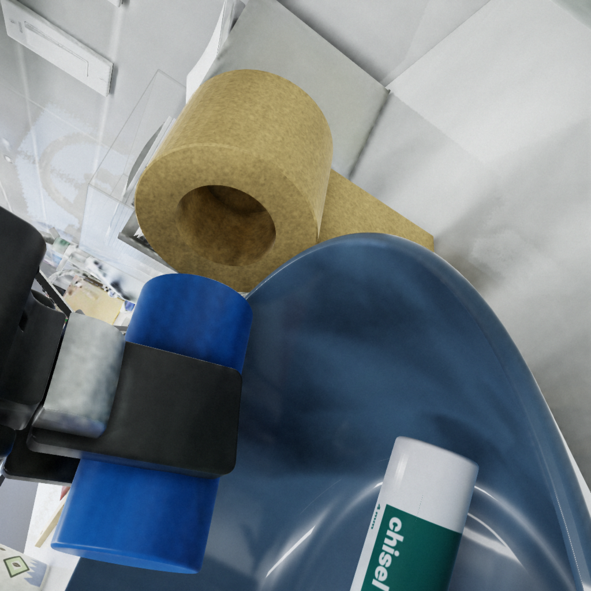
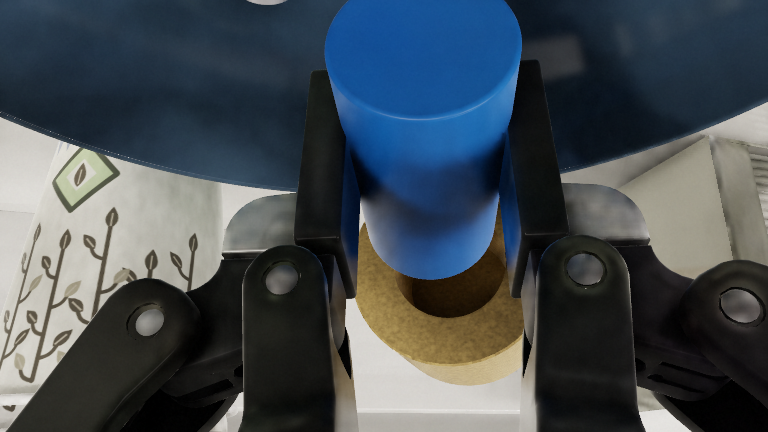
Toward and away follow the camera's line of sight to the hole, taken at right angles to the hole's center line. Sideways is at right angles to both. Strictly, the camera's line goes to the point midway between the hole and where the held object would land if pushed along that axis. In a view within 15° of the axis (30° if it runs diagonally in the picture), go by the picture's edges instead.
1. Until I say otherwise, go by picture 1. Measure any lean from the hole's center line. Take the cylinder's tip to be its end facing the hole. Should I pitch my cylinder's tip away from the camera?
Yes.
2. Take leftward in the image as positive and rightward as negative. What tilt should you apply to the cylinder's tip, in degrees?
-4.4°
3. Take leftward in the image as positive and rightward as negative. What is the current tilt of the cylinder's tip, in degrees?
4.4°
